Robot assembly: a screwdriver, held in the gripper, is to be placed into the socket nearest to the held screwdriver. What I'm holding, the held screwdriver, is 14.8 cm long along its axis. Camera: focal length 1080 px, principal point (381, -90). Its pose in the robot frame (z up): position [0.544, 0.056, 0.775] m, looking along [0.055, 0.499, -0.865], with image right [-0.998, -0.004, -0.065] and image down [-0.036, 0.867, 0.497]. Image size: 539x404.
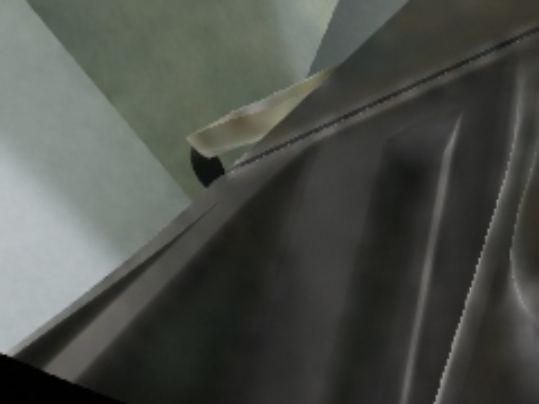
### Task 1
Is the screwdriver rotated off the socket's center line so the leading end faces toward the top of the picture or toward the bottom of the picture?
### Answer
up
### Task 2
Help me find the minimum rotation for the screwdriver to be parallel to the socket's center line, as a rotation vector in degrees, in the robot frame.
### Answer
[7, -9, -3]
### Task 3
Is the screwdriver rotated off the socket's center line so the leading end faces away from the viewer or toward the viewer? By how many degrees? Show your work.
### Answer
If it were straight, the screwdriver would be seen about 56° from end-on
It's seen about 45° from end-on
Its back end leans 56 - 45 = 11° toward the viewer, so its leading end points away from the viewer
=> 11° away
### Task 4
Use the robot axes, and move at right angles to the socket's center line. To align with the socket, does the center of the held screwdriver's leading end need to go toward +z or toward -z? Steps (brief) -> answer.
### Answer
Move toward the bottom of the picture ≈ 2.3 mm, along [-0.50, 0.70, 0.51]
Move away from the viewer ≈ 9.2 mm, along [-0.30, 0.42, -0.86]
z: 2.3 × 0.51 + 9.2 × -0.86 = -6.7 mm
=> -z
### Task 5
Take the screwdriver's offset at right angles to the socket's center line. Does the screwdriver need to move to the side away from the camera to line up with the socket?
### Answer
Yes
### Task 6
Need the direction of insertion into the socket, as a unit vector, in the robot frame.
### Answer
[0.81, 0.58, 0.00]
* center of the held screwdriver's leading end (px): (197, 147)
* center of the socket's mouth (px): (208, 167)
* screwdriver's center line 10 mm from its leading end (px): (268, 116)
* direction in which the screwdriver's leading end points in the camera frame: [-0.75, 0.41, 0.52]
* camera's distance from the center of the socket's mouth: 12.2 cm
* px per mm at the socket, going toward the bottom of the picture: 9.3
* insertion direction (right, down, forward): [-0.81, 0.48, 0.34]
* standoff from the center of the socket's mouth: 6.0 mm
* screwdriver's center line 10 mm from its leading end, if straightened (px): (276, 105)
